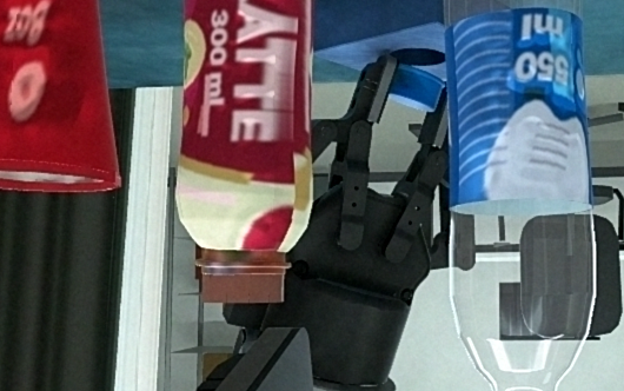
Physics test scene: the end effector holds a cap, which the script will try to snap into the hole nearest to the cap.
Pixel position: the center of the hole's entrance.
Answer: (418, 57)
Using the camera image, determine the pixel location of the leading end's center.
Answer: (418, 73)
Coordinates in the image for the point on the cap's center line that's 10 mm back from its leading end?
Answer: (413, 90)
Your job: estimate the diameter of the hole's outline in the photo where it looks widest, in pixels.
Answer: 59
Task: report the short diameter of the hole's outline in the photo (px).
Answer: 18
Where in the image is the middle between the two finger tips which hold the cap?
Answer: (415, 82)
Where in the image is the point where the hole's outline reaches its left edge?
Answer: (388, 56)
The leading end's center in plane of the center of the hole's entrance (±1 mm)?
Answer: no
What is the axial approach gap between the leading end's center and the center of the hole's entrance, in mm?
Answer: 10.4
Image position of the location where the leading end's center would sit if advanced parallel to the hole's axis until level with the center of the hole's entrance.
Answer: (418, 55)
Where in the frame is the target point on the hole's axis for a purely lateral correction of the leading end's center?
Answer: (418, 75)
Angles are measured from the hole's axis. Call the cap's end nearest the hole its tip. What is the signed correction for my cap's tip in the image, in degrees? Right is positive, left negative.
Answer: -18°
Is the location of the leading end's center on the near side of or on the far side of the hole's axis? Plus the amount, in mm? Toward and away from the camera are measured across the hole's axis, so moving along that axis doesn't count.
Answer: Hard to tell from this view: probably between 9.0 mm to the near side and 1.0 mm to the far side. A closer look or another angle would help.
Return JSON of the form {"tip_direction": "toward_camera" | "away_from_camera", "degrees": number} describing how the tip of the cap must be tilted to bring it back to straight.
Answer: {"tip_direction": "away_from_camera", "degrees": 3}
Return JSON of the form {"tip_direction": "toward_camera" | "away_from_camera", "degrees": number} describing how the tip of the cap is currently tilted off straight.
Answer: {"tip_direction": "toward_camera", "degrees": 3}
